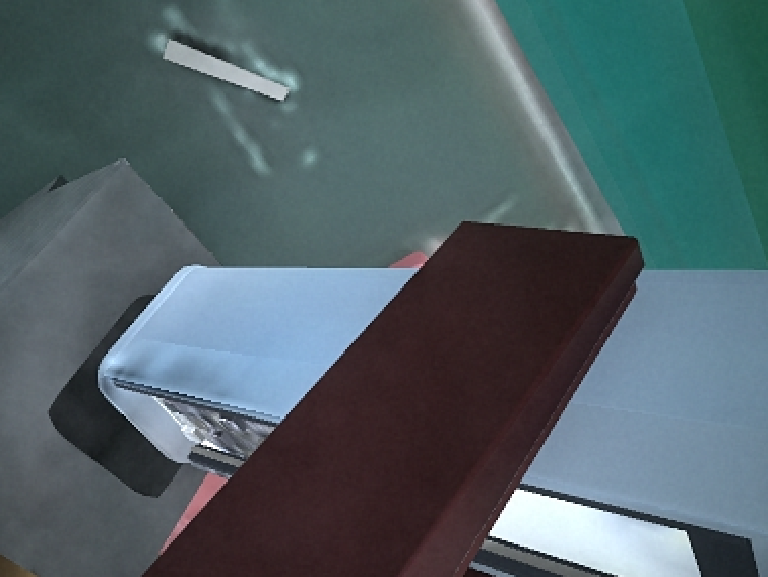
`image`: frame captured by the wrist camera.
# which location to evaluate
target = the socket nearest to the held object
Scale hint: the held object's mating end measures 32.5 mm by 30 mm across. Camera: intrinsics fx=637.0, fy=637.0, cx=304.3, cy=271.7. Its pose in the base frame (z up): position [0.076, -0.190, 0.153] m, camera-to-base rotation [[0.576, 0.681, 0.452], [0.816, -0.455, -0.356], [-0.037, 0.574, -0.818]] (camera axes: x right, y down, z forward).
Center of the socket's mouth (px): [151, 393]
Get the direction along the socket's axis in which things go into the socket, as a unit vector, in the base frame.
[0.00, -0.85, -0.53]
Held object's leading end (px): [185, 362]
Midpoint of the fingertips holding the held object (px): [582, 356]
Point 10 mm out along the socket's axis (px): [176, 396]
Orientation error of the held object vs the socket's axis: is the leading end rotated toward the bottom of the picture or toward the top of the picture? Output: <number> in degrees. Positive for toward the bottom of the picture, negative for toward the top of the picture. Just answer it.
-4
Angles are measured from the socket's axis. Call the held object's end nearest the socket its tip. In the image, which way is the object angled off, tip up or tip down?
Tip up
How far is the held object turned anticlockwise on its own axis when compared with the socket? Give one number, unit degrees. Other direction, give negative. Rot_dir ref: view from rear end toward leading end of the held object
-3
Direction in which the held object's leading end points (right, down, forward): [-0.72, -0.01, 0.69]
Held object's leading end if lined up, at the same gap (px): [164, 395]
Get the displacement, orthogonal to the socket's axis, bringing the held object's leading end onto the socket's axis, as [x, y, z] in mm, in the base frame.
[0.5, -4.2, 6.6]
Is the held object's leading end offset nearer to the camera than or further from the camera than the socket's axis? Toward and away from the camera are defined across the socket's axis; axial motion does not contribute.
Further
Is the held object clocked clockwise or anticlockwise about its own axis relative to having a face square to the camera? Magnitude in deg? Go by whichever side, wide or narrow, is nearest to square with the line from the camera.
32° clockwise
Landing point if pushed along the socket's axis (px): [171, 361]
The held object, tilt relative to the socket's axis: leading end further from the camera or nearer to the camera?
Nearer
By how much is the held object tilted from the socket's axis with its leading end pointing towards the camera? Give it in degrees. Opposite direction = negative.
5
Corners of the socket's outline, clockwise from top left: [147, 282], [240, 373], [155, 506], [38, 418]
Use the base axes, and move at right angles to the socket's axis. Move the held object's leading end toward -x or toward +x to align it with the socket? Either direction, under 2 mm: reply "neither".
neither
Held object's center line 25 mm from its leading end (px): [269, 377]
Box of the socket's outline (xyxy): [38, 282, 240, 506]
